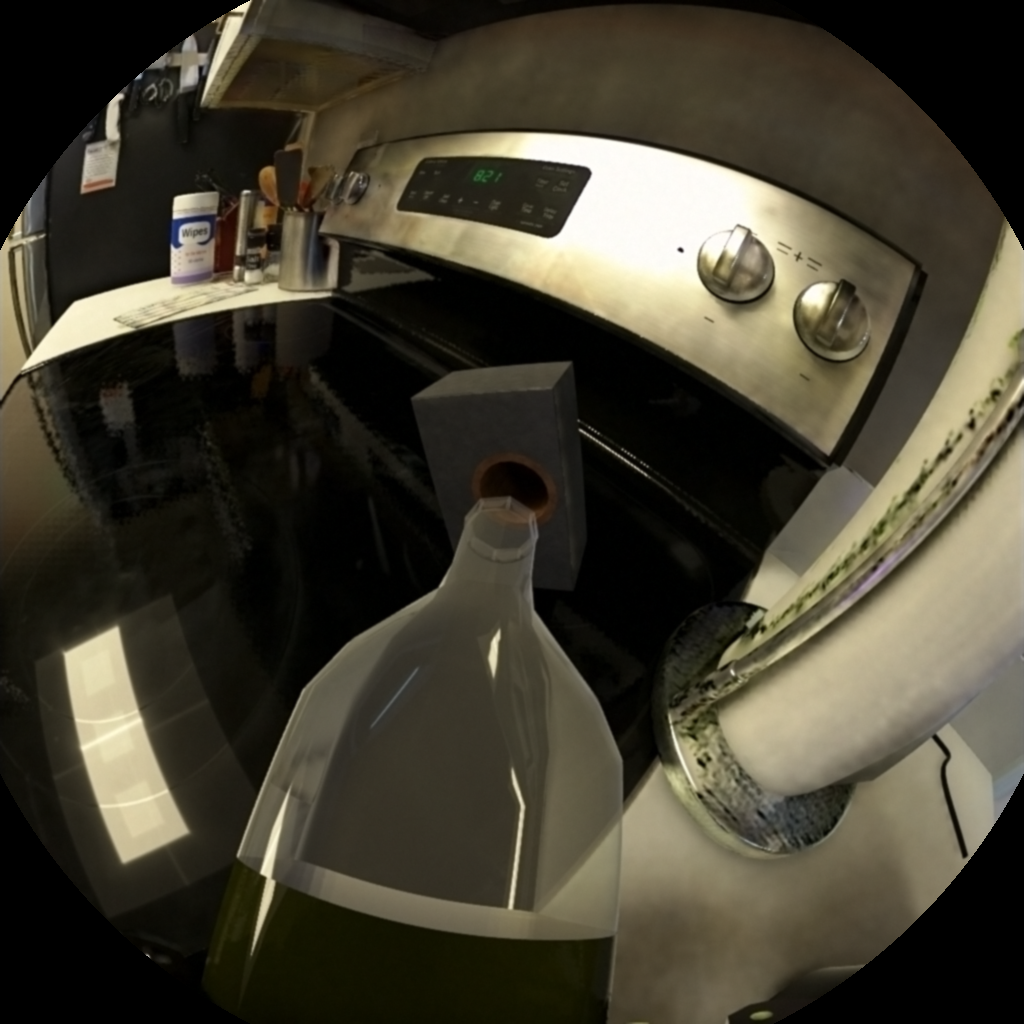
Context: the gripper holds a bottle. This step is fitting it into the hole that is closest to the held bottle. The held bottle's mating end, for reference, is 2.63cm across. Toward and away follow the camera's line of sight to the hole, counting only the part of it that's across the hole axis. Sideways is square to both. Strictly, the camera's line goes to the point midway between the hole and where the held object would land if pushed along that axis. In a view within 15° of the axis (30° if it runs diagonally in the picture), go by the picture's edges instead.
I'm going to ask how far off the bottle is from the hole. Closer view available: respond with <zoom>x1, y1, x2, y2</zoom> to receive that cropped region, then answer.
<zoom>280, 320, 700, 740</zoom>
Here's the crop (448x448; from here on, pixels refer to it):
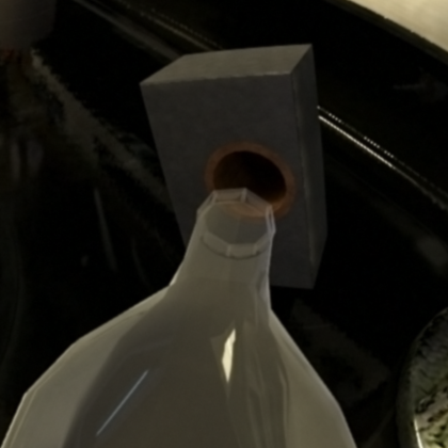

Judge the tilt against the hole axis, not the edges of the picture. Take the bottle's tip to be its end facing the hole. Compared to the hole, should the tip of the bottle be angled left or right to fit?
Right.

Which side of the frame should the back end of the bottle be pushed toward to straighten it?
Left

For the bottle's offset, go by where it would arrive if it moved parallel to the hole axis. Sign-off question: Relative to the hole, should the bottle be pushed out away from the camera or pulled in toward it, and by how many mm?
Out away from the camera, 10 mm

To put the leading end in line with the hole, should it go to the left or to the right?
left

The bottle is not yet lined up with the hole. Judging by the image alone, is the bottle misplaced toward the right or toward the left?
Toward the right
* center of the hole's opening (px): (248, 185)
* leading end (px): (236, 219)
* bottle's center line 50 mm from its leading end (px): (208, 351)
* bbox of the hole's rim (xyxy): [213, 150, 286, 216]
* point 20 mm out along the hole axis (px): (232, 213)
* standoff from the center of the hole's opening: 34 mm
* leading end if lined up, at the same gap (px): (219, 236)
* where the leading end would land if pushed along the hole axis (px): (264, 168)
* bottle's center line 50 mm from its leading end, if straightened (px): (170, 339)
